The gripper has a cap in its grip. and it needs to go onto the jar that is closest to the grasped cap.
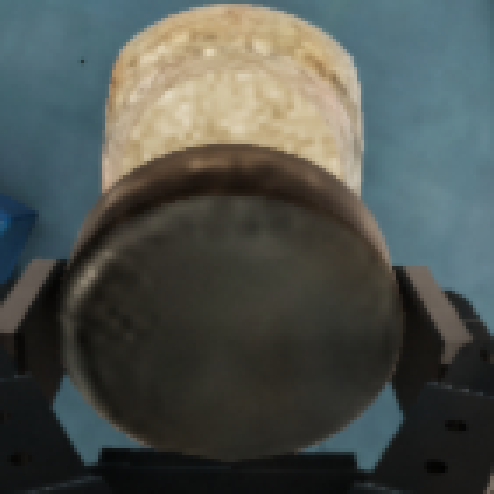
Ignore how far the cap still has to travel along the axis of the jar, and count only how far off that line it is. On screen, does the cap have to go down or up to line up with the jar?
Up

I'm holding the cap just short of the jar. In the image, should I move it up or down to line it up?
up

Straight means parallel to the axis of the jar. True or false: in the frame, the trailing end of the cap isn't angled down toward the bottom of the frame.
False

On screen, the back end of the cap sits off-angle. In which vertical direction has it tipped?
Down
